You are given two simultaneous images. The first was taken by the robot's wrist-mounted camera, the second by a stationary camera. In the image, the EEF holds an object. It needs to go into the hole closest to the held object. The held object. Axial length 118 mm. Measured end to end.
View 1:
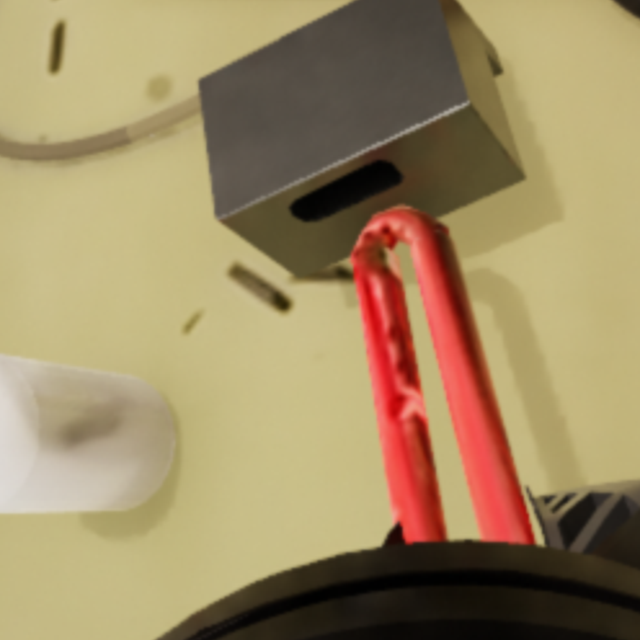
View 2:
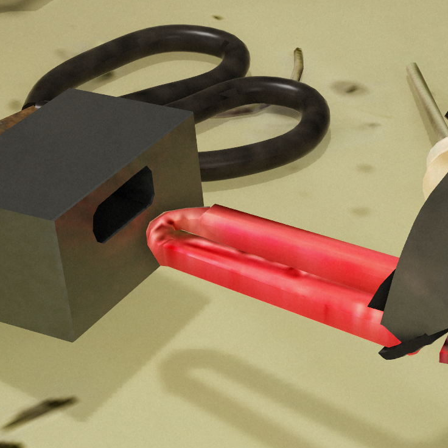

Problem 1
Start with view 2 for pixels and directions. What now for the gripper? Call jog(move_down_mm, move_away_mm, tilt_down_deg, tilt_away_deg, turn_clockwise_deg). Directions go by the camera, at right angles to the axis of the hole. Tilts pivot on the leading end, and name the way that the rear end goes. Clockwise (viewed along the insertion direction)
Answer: jog(-3.0, -9.5, -4, 0, 0)
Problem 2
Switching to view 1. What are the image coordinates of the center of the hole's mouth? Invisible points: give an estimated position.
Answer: (344, 192)
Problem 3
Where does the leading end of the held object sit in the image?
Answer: (390, 210)
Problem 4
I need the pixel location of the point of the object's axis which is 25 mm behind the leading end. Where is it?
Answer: (412, 320)
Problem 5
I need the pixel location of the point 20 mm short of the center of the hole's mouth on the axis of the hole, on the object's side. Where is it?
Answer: (361, 276)
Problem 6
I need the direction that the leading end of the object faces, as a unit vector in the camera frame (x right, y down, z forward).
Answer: [-0.20, -0.87, 0.45]
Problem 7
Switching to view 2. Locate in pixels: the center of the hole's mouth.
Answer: (123, 205)
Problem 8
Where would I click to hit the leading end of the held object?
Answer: (153, 225)
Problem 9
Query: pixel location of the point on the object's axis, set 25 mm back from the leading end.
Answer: (241, 254)
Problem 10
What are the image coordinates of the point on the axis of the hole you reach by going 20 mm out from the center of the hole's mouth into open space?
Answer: (196, 222)
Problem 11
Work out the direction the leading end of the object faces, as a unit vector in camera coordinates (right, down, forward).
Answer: [-0.84, -0.29, 0.46]
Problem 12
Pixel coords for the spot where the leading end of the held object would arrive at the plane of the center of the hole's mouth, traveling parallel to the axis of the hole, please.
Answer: (142, 223)
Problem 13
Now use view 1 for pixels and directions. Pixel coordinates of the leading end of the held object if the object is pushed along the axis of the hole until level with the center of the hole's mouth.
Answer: (387, 198)
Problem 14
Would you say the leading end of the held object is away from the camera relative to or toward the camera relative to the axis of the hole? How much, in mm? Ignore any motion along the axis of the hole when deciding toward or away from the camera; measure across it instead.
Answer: Away, 5.2 mm
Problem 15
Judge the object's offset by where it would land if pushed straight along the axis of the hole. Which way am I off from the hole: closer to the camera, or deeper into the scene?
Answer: Deeper into the scene.
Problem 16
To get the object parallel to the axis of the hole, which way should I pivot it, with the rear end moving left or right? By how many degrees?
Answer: Right, 1 degree
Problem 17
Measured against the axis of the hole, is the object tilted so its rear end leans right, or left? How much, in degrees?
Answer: Left, 1 degree
